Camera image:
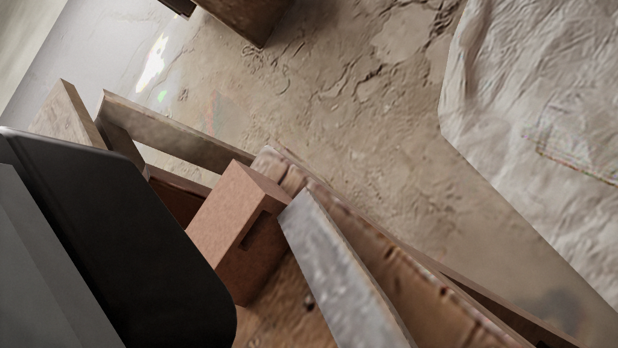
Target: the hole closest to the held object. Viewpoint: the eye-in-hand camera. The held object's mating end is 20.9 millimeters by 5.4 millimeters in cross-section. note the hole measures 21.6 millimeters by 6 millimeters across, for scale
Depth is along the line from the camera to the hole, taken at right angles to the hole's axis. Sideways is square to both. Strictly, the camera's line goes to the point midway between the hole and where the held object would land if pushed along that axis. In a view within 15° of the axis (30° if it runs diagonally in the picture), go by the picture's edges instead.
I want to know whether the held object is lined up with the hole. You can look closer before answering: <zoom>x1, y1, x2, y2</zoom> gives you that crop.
<zoom>180, 80, 410, 310</zoom>
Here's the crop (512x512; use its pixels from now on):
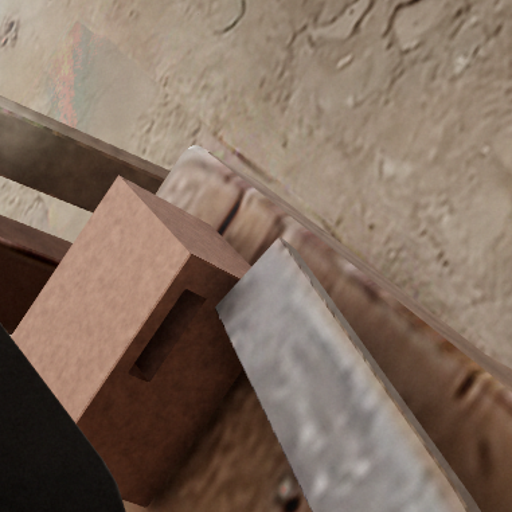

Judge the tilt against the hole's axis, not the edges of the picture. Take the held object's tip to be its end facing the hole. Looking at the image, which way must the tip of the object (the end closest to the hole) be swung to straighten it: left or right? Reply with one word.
left

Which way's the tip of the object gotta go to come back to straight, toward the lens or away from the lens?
Toward

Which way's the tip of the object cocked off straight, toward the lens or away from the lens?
Away

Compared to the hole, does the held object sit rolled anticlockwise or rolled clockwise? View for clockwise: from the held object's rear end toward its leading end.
clockwise

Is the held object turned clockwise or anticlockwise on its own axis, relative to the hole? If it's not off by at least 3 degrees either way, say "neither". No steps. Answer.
clockwise
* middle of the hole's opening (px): (167, 336)
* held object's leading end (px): (255, 275)
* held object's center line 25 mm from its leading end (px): (290, 337)
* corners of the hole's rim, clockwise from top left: (185, 288), (206, 298), (149, 382), (127, 373)
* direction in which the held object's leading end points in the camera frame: [-0.29, -0.43, 0.85]
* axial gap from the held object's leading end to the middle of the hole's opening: 0.3 cm
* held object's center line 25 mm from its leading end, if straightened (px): (312, 333)
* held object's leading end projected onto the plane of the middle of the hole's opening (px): (249, 269)
